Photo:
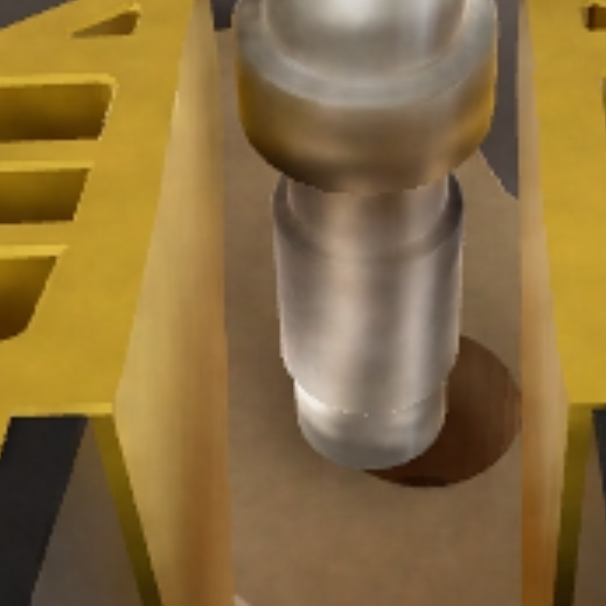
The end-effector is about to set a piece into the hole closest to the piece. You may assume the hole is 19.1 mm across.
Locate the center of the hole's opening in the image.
(423, 405)
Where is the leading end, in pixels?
(370, 413)
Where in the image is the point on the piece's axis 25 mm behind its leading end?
(369, 237)
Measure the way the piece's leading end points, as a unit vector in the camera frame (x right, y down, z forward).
[0.01, 0.64, 0.77]
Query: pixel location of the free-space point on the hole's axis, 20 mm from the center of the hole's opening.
(425, 272)
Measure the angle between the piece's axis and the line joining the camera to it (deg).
37
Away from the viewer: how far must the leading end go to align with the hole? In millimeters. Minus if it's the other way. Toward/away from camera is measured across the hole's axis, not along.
3.1
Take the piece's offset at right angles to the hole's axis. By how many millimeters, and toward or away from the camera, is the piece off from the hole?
3.1 mm toward the camera.
